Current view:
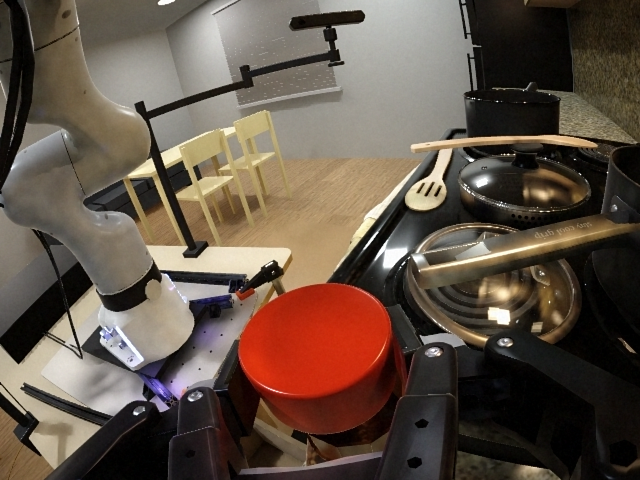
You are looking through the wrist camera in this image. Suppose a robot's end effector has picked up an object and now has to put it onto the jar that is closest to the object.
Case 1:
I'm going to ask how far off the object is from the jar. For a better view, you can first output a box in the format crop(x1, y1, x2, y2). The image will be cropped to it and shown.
crop(230, 210, 500, 480)
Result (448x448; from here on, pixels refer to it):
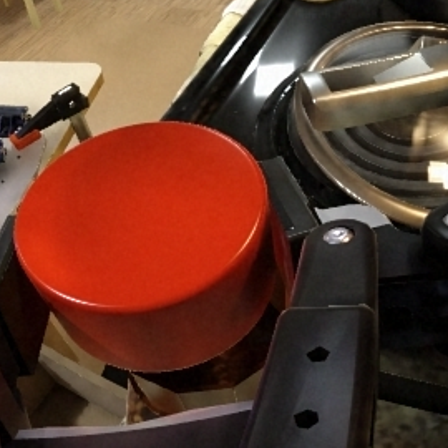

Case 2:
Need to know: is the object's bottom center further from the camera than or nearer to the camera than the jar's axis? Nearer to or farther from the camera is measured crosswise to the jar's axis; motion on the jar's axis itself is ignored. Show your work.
Bottom at [162, 275], jar at [200, 306]
Gap along the axis ≈ 10.8 mm
Pushed straight on, it lands at [170, 298]
Its miss has a component of 17.1 px further from the camera
Scale that way ≈ 3.18 px/mm
Offset = 17.1 / 3.18 = 5.4 mm
=> Further

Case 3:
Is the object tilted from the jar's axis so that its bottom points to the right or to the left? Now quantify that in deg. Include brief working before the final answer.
Bottom at [162, 275]
20 mm back along its center line: [144, 226]
If it were straight, that would be at [145, 226]
The difference has a component of 1.2 px to the left
At about 4.56 px/mm, that's 1.2 / 4.56 = 0.3 mm
Its top leans asin(0.3 / 20) = 1° that way, so its bottom points to the right
=> Right, 1°
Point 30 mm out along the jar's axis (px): [181, 237]
